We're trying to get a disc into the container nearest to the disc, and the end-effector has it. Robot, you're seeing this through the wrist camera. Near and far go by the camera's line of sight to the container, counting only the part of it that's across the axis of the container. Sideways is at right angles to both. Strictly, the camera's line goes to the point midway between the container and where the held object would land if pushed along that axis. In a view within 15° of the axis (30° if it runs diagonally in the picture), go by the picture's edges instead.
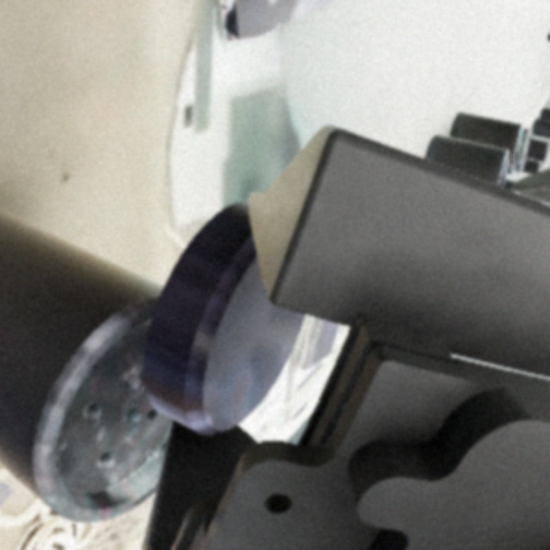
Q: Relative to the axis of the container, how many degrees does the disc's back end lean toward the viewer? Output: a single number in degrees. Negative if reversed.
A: -4
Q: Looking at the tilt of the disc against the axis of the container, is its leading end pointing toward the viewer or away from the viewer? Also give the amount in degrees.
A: Toward, 4°
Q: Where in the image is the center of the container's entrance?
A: [144, 418]
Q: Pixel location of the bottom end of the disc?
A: [218, 312]
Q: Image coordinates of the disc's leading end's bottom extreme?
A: [165, 415]
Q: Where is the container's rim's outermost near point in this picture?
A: [76, 393]
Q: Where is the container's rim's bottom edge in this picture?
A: [93, 511]
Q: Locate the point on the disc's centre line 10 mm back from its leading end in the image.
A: [252, 326]
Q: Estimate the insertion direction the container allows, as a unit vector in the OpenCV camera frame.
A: [-0.81, -0.22, 0.54]
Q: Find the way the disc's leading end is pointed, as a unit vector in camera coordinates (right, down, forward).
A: [-0.85, -0.24, 0.48]
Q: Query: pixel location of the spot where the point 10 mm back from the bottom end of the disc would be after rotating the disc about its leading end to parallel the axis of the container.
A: [251, 326]
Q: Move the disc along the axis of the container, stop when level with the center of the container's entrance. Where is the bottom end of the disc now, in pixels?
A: [182, 296]
